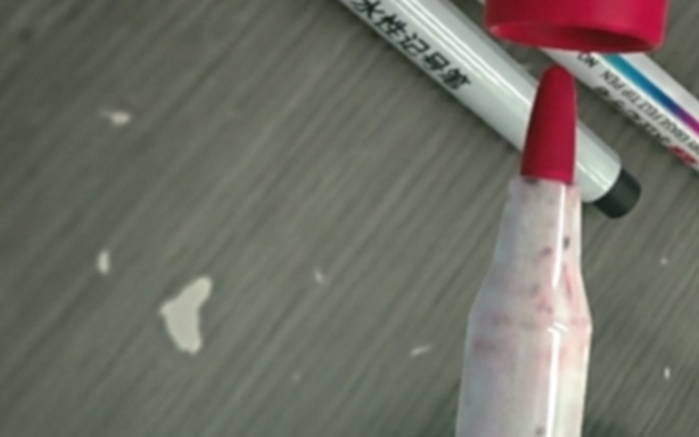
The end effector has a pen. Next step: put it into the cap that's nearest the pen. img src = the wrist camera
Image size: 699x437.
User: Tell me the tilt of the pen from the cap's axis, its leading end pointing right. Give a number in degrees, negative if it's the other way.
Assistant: 1
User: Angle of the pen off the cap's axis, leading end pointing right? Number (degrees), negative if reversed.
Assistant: 1
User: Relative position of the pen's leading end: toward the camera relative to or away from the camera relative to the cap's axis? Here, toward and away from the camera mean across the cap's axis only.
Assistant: Away
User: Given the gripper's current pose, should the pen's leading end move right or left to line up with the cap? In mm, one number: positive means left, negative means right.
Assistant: -1
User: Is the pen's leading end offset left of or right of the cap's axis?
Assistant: Left
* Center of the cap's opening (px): [572, 39]
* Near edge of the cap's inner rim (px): [574, 26]
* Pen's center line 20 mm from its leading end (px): [524, 377]
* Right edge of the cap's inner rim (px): [647, 47]
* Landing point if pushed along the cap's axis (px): [560, 42]
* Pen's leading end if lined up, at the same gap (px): [570, 62]
